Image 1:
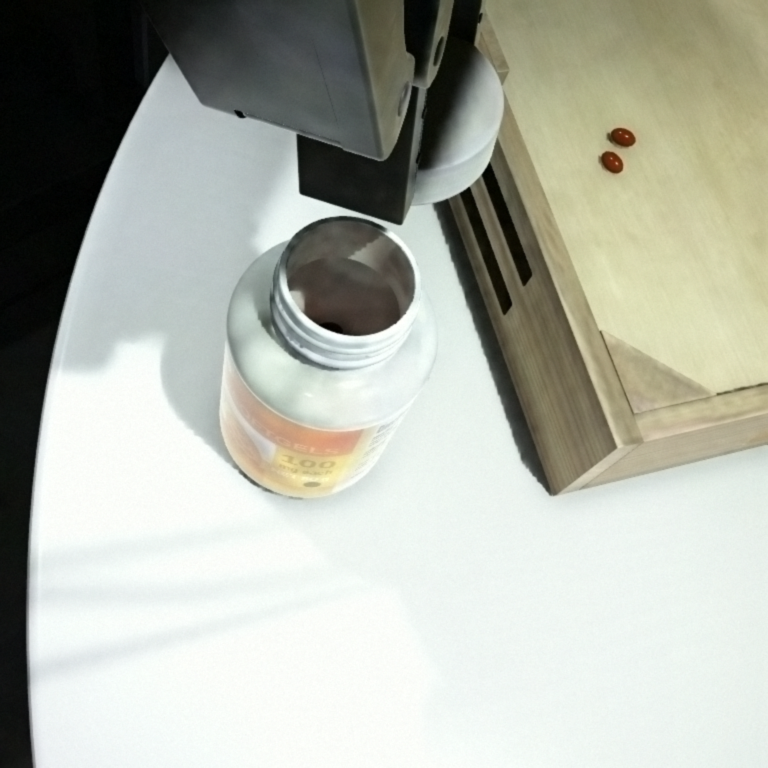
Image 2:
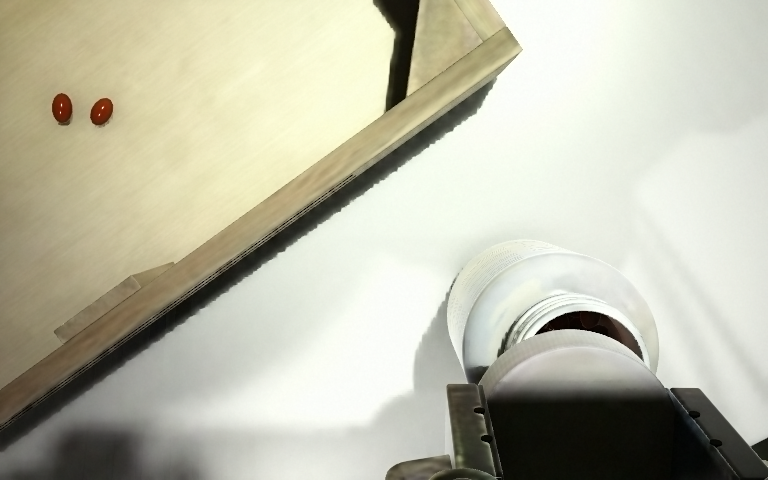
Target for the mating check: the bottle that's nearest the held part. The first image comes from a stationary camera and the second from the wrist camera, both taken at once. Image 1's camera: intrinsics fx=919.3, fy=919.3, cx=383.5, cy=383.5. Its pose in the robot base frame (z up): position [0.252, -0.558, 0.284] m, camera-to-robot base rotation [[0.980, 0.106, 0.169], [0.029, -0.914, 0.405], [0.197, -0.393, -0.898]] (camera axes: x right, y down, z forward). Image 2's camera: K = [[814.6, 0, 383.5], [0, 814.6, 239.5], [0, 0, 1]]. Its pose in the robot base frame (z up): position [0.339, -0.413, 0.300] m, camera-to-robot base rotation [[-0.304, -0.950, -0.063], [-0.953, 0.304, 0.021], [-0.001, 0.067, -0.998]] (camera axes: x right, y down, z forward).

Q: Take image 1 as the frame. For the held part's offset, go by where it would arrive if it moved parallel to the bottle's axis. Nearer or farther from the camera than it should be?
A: farther

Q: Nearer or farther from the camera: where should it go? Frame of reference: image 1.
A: nearer

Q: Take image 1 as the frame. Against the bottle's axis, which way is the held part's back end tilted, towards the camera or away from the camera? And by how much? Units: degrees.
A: 1° away

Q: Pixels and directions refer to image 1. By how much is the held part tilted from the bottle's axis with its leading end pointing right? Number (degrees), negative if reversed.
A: 5

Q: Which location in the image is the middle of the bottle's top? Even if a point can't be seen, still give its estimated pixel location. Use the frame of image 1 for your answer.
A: (351, 276)

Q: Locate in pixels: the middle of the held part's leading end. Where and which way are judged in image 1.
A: (397, 127)

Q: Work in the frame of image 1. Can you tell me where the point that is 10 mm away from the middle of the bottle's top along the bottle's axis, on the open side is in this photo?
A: (358, 254)

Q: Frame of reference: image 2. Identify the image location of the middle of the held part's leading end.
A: (566, 423)

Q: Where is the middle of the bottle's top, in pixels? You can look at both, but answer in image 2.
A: (583, 371)

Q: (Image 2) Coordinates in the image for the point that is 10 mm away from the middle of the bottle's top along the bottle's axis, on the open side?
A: (593, 381)

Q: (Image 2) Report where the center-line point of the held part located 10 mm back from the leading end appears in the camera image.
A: (577, 443)

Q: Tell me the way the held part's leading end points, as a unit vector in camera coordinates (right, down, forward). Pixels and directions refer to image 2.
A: [0.01, -0.16, 0.99]

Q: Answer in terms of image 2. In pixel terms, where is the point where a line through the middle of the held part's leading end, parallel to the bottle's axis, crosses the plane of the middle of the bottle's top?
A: (531, 378)

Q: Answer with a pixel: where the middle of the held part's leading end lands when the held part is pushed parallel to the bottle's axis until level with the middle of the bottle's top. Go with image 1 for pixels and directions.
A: (363, 232)

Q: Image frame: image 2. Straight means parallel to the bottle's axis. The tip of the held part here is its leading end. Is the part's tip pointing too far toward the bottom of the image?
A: No

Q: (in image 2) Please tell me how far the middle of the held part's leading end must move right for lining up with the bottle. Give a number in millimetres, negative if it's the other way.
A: 13.0

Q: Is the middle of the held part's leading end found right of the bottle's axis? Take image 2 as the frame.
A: No
